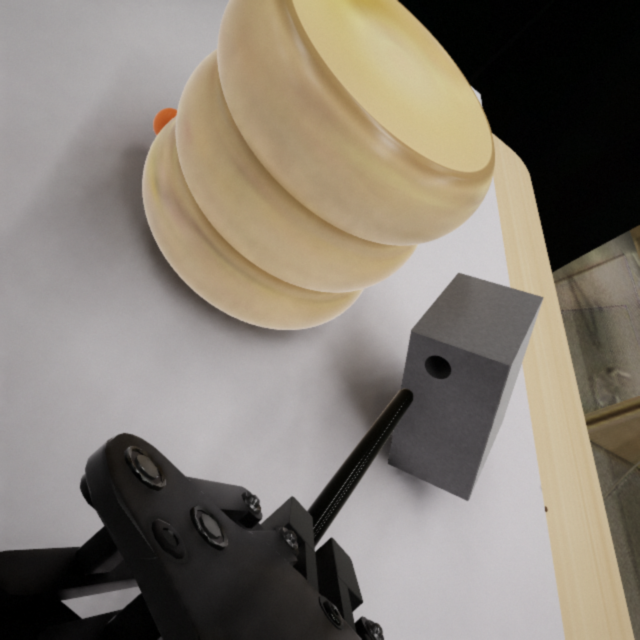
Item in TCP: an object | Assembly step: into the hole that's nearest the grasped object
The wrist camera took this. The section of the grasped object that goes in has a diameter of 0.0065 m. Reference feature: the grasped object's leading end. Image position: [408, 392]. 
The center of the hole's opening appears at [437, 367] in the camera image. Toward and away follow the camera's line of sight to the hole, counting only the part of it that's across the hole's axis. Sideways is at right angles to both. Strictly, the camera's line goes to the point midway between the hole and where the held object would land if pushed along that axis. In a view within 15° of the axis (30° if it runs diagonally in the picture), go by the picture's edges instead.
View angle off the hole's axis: 38°
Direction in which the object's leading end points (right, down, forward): [0.51, -0.44, 0.74]
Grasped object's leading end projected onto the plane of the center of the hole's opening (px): [425, 368]
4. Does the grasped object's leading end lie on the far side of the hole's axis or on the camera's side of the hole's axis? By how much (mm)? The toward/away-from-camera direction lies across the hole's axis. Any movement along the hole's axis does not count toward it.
4 mm to the far side
